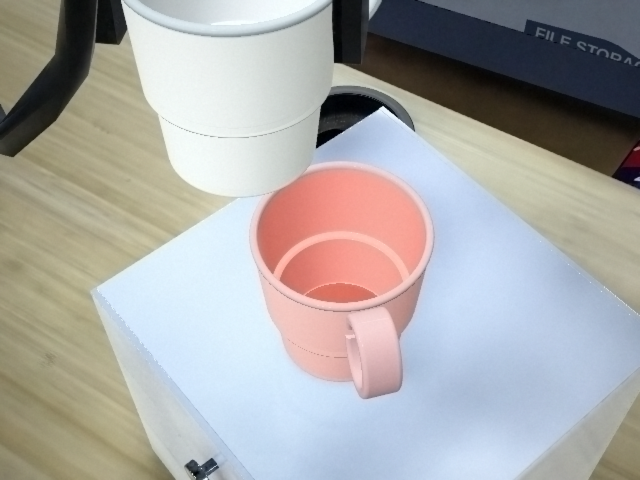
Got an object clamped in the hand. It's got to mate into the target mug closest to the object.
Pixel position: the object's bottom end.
[242, 149]
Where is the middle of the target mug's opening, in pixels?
[341, 230]
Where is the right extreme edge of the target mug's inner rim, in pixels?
[426, 225]
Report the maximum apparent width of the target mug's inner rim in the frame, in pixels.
169
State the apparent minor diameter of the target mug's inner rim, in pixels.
135
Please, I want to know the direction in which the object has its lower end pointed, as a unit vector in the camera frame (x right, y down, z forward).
[-0.02, 0.68, 0.73]
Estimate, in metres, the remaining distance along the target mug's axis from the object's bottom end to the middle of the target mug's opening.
0.0277 m
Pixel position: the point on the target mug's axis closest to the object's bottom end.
[342, 176]
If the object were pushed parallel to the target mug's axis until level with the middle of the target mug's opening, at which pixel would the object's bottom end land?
[248, 203]
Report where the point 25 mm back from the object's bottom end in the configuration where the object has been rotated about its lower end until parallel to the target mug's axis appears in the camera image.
[235, 92]
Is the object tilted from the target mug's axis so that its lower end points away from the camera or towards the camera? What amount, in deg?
6° towards
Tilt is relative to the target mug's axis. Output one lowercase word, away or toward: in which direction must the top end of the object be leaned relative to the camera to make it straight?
toward
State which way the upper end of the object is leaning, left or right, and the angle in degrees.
Right, 2 degrees
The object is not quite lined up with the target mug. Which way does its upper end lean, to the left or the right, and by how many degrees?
To the right, 2°
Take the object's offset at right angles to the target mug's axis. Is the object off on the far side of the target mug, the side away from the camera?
Yes
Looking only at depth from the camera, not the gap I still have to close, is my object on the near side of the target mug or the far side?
It's on the far side.
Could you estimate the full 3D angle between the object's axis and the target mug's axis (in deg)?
7
